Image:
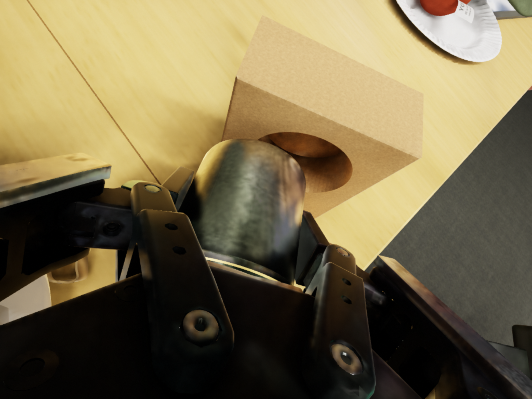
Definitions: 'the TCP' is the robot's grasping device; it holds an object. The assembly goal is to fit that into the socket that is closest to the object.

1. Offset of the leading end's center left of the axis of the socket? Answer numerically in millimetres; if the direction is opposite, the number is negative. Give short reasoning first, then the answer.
Leading end at [254, 174], socket at [298, 167]
Gap along the axis ≈ 13.4 mm
Pushed straight in, it lands at [261, 155]
Its miss has a component of 39.0 px left
Scale that way ≈ 1.74 px/mm
Offset = 39.0 / 1.74 = 22.4 mm
Answer: +22.4

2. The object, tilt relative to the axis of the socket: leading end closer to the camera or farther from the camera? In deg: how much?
9° farther

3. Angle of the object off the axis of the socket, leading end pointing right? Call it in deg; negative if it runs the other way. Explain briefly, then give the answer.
Leading end at [254, 174]
50 mm back along its center line: [229, 261]
If it were straight, that would be at [226, 263]
The difference has a component of 3.9 px right
At about 2.16 px/mm, that's 3.9 / 2.16 = 1.8 mm
Its rear end leans asin(1.8 / 50) = 2° that way, so its leading end points left
Answer: -2
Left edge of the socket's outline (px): [247, 153]
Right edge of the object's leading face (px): [304, 187]
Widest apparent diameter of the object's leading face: 102 px
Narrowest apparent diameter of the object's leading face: 62 px
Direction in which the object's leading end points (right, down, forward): [0.20, -0.82, 0.53]
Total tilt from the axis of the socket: 9°
